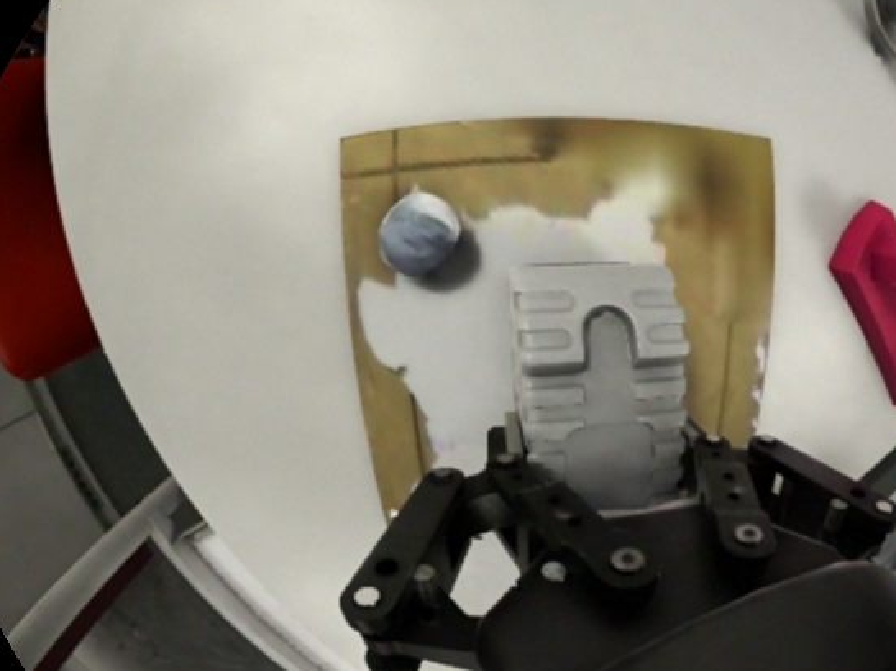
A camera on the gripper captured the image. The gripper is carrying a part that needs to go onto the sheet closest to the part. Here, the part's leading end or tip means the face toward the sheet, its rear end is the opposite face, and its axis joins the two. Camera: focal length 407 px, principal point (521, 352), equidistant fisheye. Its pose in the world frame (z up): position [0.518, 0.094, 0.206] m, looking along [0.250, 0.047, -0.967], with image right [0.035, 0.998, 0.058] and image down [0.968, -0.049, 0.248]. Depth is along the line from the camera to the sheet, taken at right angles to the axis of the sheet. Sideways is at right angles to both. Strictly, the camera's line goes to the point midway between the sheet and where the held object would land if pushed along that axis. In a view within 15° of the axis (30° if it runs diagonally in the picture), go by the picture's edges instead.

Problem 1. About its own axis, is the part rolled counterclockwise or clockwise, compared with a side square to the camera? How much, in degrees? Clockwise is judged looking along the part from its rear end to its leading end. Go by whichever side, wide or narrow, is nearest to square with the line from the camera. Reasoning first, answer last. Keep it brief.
Across its leading end, its midline runs from (516, 424) to (635, 415)
Square to the camera, that would run from (522, 445) to (631, 393)
So it's rolled about 23° clockwise
So: clockwise, 23°

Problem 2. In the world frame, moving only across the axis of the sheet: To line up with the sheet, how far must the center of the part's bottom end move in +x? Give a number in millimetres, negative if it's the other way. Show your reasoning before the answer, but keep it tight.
Move right ≈ -0.8 mm, along [-0.39, 0.92, 0.00]
Move away from the camera ≈ 10.5 mm, along [0.92, 0.39, 0.00]
x: -0.8 × -0.39 + 10.5 × 0.92 = 10.0 mm
So: 10.0

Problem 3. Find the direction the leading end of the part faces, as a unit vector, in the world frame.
[0.01, 0.00, -1.00]

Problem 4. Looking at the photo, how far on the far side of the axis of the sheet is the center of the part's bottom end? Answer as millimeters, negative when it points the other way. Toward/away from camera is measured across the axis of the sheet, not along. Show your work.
Leading end at (577, 420), sheet at (580, 430)
Gap along the axis ≈ 10.0 mm
Pushed straight on, it lands at (573, 412)
Its miss has a component of 19.5 px towards the camera
Scale that way ≈ 1.85 px/mm
Offset = 19.5 / 1.85 = 10.5 mm
So: -10.5

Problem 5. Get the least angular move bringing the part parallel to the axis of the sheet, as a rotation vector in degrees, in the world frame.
[0, 0, 0]

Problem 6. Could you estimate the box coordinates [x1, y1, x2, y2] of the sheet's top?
[337, 130, 772, 627]

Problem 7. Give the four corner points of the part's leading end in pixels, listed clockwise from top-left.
(508, 265), (638, 261), (625, 532), (523, 543)

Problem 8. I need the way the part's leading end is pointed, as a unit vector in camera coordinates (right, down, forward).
[-0.06, -0.24, 0.97]

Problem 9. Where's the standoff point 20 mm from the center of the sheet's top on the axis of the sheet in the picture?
(588, 449)

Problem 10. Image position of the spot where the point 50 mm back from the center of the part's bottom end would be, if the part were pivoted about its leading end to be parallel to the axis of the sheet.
(603, 478)

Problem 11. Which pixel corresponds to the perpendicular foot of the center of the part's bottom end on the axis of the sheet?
(584, 439)
